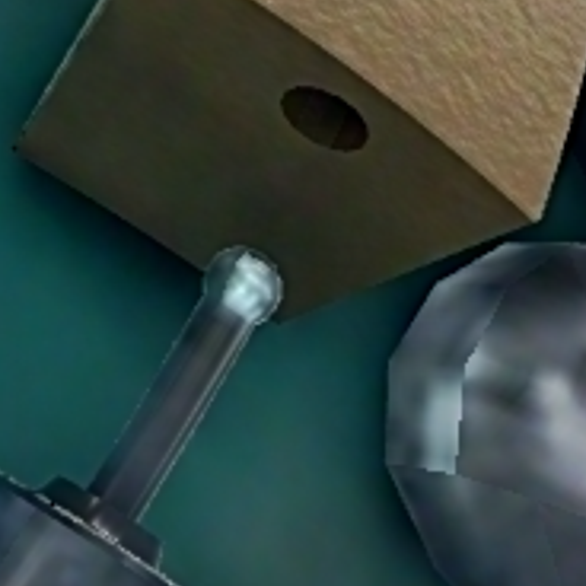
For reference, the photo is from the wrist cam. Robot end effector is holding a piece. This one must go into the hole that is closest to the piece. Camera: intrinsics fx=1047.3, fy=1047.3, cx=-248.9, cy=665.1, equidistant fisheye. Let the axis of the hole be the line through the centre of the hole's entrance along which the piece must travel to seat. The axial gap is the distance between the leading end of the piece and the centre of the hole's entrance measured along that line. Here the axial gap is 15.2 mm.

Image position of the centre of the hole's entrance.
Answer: (324, 119)
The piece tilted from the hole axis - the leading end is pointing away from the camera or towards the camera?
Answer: Towards
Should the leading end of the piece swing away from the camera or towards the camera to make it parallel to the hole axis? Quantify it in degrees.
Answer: Away, 8°
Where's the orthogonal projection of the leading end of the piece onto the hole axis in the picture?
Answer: (270, 236)
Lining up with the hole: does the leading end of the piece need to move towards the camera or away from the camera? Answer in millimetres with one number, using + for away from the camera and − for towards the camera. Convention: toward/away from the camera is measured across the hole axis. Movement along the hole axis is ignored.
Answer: -4.8
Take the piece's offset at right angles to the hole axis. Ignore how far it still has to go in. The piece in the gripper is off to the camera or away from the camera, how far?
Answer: Away from the camera, 4.8 mm.
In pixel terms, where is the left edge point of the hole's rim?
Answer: (281, 97)
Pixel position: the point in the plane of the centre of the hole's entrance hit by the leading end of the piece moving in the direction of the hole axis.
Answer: (313, 142)
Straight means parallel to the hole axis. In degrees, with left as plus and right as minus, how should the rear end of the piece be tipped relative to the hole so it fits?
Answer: -3°
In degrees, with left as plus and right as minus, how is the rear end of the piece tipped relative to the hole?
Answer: +3°
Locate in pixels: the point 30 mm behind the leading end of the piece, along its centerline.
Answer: (107, 513)
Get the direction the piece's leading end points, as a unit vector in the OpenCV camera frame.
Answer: [0.50, -0.83, -0.26]
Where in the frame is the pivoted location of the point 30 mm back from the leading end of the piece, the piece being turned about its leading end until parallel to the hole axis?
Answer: (125, 518)
